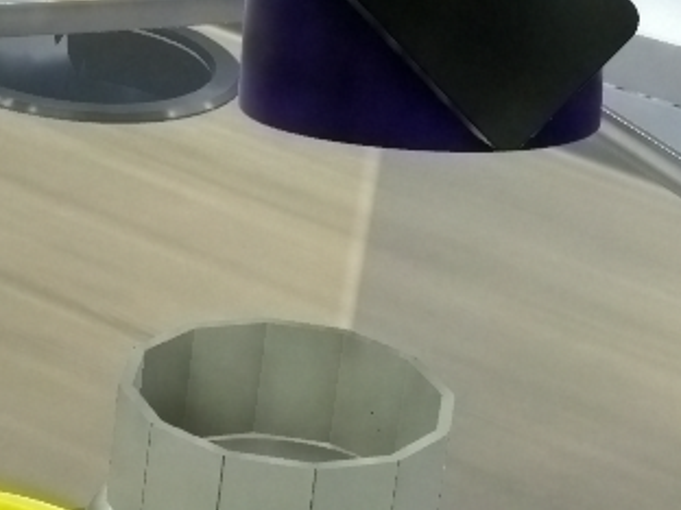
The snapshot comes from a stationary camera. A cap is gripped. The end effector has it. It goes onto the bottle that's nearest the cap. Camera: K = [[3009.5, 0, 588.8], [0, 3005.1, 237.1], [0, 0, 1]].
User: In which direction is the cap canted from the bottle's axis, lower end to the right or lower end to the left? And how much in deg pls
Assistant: 4° right
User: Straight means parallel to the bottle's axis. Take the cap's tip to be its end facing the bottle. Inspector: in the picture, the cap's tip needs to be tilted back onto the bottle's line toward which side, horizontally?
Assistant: Left
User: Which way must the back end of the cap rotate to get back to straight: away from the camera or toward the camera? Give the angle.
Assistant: Toward the camera, 8°
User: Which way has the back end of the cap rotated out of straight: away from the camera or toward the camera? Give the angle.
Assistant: Away from the camera, 8°
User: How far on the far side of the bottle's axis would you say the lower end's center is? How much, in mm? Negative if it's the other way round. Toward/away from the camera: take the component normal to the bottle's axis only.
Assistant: 29.8
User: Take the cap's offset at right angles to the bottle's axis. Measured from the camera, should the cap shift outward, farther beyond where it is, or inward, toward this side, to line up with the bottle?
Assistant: Inward
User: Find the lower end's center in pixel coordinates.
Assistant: (418, 114)
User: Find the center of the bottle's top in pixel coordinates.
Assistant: (290, 388)
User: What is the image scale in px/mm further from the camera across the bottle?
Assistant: 4.1
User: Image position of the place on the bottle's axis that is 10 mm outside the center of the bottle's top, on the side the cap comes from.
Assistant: (300, 304)
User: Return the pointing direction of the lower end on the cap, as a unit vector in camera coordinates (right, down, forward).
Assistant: [-0.08, 0.97, 0.24]
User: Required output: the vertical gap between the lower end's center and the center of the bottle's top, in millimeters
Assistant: 22.0
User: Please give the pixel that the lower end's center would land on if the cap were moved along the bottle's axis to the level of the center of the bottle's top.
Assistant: (394, 289)
